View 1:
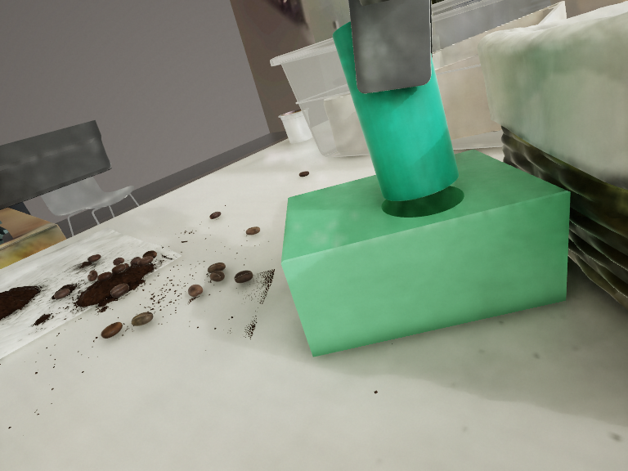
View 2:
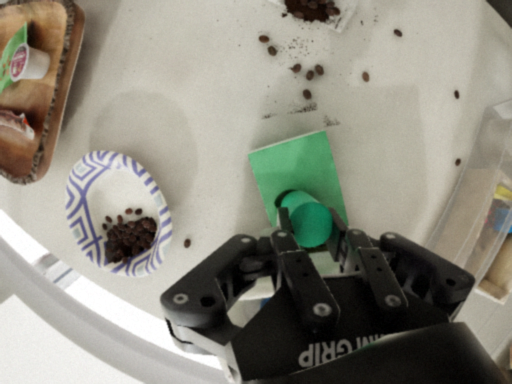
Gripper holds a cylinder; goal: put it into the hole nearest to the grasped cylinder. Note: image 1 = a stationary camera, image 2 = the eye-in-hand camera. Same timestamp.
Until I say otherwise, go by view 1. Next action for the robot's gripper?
Swing the cylinder's rear end 7° right and 2° towards the camera, pivoting on its leading end. Move the cylinder 5.1 mm towards the camera. Then slide it straight in.
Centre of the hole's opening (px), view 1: (421, 199)
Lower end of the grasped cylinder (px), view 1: (419, 185)
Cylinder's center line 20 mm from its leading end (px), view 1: (405, 134)
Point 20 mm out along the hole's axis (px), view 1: (413, 147)
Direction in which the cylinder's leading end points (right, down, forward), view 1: [0.35, 0.87, 0.34]
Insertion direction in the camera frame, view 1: [0.25, 0.88, 0.41]
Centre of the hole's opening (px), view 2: (291, 206)
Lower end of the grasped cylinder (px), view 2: (297, 207)
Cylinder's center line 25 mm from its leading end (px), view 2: (302, 213)
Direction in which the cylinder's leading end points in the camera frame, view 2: [0.03, -0.12, 0.99]
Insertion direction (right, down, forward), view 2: [0.06, -0.24, 0.97]
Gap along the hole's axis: 3.9 mm
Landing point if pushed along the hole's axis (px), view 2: (297, 206)
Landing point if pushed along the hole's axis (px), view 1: (420, 194)
